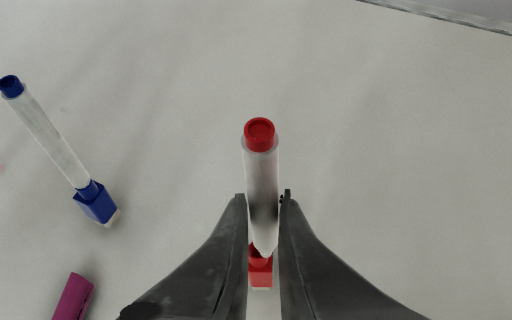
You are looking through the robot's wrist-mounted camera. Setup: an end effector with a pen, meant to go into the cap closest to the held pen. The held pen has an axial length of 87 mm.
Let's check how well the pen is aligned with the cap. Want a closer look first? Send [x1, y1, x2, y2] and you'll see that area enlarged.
[210, 210, 320, 320]
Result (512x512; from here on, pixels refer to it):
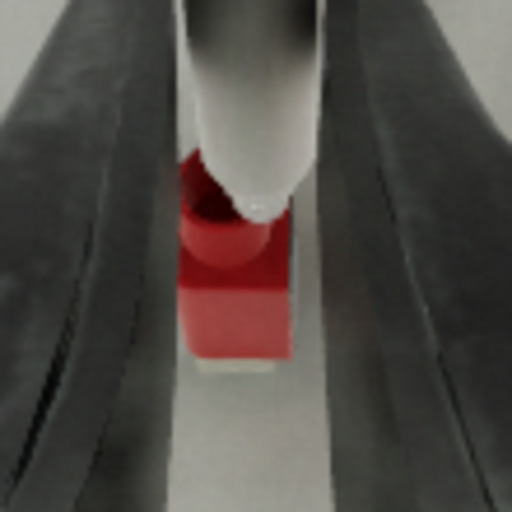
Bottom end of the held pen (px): (261, 211)
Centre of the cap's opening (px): (220, 185)
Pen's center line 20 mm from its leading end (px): (256, 122)
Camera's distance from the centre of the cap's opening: 20.3 cm
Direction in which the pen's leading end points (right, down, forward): [0.04, 0.53, 0.85]
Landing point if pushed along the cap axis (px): (266, 274)
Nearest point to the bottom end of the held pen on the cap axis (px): (212, 117)
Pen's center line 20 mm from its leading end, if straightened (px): (254, 118)
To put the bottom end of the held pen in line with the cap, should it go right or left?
Left
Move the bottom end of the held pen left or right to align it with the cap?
Left
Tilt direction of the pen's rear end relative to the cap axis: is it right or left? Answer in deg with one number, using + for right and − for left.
0.5
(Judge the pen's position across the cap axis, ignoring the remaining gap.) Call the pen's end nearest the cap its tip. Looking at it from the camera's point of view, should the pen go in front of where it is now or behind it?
behind
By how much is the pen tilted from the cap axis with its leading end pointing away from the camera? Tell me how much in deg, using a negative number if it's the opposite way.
1.1
